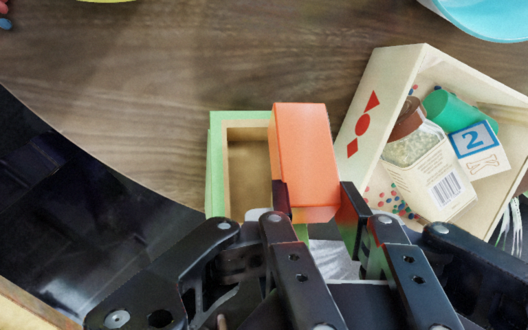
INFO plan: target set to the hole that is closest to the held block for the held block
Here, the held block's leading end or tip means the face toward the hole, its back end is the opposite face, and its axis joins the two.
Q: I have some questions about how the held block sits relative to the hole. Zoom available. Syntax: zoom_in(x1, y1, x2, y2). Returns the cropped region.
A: zoom_in(170, 40, 440, 310)
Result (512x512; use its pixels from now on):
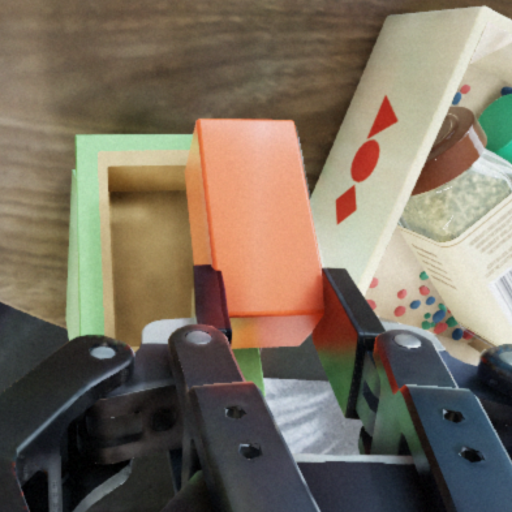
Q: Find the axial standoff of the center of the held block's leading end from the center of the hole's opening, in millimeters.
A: 0.8 mm
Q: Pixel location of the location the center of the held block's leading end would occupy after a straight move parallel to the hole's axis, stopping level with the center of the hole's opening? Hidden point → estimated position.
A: [238, 255]
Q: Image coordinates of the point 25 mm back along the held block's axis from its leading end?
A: [259, 216]
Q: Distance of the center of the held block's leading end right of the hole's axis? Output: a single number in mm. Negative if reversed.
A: 23.1
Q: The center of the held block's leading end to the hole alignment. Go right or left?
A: Left
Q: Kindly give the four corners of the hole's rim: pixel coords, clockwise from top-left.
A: [107, 166], [200, 164], [221, 342], [115, 347]
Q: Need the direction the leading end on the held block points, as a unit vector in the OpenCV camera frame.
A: [-0.14, 0.44, 0.89]
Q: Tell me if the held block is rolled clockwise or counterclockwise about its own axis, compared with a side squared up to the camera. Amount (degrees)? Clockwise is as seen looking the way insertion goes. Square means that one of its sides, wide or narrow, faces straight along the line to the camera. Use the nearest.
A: Counterclockwise, 32°
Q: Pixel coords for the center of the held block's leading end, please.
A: [239, 254]
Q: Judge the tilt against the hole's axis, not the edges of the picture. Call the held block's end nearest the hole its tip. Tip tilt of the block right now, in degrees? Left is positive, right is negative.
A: +2°
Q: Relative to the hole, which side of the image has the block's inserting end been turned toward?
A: Left
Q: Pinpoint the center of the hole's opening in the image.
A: [161, 249]
